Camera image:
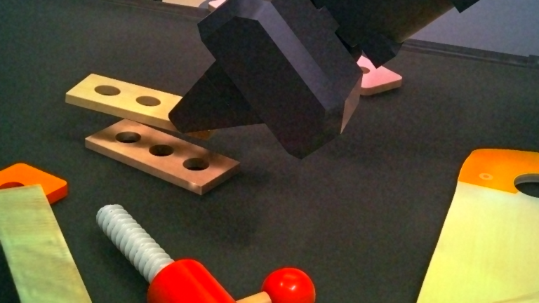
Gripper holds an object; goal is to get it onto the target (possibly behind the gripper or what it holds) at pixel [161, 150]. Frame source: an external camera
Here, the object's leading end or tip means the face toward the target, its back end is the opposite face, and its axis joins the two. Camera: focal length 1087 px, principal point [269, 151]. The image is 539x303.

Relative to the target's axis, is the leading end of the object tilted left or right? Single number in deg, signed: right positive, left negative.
-6
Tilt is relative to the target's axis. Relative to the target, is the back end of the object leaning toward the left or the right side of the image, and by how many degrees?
Toward the right side, 6 degrees
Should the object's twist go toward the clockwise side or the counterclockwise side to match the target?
clockwise
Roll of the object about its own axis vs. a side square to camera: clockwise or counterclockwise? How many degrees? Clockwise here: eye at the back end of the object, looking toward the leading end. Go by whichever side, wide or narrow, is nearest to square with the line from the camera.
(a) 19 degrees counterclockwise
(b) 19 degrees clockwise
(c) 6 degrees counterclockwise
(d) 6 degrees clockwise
b
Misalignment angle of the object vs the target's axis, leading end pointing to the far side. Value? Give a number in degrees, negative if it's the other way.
-2
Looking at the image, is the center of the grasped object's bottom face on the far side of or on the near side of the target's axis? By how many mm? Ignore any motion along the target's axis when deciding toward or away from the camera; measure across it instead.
far side, 11 mm
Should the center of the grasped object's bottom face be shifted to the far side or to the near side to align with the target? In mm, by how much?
near side, 11 mm
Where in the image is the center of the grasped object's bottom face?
[147, 110]
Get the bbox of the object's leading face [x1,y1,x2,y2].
[64, 82, 227, 141]
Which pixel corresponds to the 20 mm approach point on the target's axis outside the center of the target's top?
[162, 111]
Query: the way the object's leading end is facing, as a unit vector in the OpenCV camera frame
[-0.15, 0.89, 0.43]
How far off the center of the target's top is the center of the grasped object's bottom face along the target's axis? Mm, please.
15 mm
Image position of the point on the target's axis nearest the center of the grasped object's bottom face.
[162, 120]
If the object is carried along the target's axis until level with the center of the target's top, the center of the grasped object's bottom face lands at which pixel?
[146, 139]
